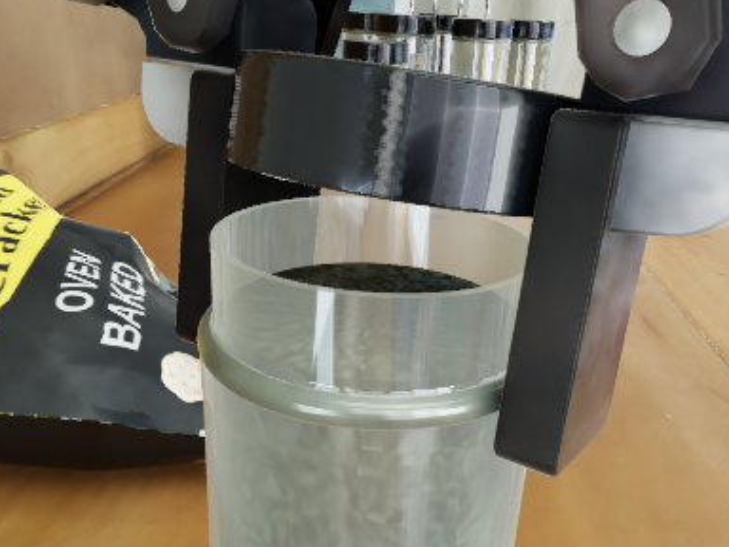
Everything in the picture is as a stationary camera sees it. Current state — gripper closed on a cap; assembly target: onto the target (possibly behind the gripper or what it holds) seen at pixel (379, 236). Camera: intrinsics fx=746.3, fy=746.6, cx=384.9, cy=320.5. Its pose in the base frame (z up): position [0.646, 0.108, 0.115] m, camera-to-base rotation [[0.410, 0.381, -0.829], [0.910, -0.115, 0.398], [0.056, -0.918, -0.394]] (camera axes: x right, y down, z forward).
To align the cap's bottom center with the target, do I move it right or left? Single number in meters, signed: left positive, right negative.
0.0031
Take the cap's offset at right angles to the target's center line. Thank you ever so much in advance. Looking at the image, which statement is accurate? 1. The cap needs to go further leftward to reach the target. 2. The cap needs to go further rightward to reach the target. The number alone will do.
1
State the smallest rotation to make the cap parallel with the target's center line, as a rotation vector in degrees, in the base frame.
[8, 5, 0]
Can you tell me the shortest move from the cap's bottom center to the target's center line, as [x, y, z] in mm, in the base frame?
[3.7, -5.2, 0.0]
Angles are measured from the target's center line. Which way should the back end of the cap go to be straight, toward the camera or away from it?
Toward the camera, by 8°.
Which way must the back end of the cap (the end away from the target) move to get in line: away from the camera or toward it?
Toward it
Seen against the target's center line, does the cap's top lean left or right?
right
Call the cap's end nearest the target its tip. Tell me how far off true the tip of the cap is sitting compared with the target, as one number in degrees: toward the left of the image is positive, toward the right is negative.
5°
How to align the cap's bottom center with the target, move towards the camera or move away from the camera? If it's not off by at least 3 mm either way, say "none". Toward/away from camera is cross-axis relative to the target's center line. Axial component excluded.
towards
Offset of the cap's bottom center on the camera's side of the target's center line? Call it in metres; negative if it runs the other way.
-0.0055
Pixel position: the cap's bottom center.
(407, 183)
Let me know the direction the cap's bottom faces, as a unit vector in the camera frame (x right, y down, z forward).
[-0.15, 0.95, 0.27]
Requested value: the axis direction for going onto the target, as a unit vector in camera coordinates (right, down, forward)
[-0.06, 0.92, 0.39]
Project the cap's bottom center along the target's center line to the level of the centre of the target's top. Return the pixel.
(404, 225)
